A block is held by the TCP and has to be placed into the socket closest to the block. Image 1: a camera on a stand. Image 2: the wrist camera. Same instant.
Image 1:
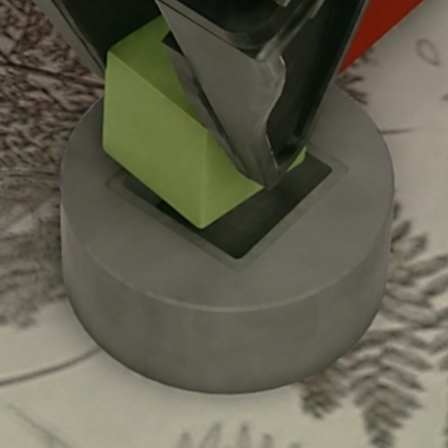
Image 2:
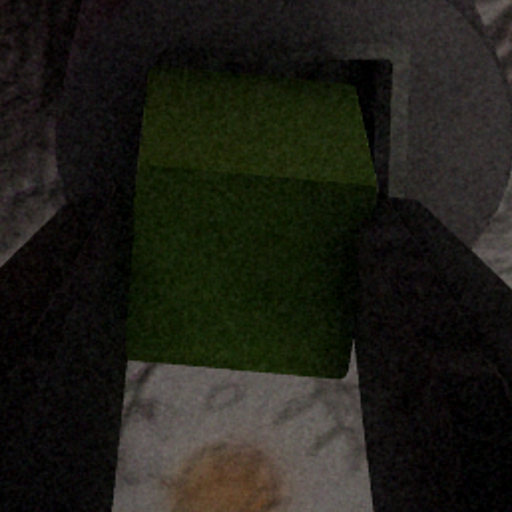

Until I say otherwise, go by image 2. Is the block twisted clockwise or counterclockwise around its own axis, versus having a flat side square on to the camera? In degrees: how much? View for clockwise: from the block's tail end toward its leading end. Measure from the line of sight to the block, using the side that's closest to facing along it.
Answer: Clockwise, 8°
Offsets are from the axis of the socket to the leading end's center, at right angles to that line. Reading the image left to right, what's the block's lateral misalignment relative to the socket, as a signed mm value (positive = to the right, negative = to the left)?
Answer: -5.3 mm
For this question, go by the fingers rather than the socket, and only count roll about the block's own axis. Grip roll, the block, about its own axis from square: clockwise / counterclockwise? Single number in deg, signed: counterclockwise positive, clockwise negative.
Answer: -6
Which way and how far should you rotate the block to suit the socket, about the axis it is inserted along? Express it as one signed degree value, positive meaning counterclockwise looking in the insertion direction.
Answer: +7°
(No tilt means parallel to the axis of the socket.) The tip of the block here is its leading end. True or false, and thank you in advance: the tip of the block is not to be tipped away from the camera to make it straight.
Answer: True
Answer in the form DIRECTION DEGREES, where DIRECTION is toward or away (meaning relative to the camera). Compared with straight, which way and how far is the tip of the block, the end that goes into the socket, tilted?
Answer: away 4
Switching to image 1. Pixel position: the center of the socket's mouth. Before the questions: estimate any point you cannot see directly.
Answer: [227, 176]
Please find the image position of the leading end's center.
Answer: [203, 155]
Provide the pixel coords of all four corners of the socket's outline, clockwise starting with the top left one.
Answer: [119, 184], [216, 95], [334, 169], [238, 261]
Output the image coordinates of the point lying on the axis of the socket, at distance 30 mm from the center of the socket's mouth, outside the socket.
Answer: [230, 60]
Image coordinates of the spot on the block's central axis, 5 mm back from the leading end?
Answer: [204, 135]
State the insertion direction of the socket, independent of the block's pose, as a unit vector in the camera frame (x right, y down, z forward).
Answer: [0.00, 0.62, 0.78]
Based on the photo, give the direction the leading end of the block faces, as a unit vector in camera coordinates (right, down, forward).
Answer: [-0.04, 0.66, 0.75]
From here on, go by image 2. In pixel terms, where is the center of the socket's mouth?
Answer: [284, 154]
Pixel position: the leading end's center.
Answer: [242, 162]
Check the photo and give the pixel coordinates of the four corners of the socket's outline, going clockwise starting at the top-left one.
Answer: [174, 64], [392, 58], [386, 238], [183, 242]
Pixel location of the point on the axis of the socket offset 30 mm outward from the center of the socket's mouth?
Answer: [299, 309]
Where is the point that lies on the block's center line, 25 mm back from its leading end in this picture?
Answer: [246, 277]
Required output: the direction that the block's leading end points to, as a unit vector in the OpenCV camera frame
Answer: [0.03, -0.37, 0.93]
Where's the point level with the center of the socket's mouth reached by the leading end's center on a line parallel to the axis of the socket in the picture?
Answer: [241, 155]
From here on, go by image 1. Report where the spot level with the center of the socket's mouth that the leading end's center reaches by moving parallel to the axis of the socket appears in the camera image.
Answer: [203, 161]
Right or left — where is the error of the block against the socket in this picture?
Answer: Left
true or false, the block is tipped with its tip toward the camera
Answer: true
